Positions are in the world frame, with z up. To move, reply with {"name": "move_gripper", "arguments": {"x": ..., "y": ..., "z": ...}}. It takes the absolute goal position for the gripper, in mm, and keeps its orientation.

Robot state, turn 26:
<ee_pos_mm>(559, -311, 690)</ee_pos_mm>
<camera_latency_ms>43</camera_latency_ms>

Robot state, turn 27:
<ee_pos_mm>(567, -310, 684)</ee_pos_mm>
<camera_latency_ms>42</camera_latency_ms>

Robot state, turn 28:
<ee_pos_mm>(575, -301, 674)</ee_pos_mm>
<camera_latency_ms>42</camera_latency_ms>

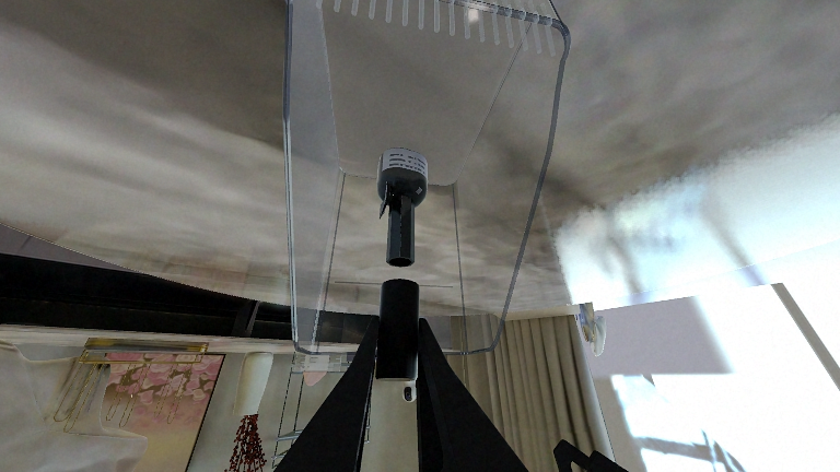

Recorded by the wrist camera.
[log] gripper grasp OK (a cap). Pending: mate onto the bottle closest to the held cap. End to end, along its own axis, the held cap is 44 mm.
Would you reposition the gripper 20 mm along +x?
{"name": "move_gripper", "arguments": {"x": 595, "y": -301, "z": 674}}
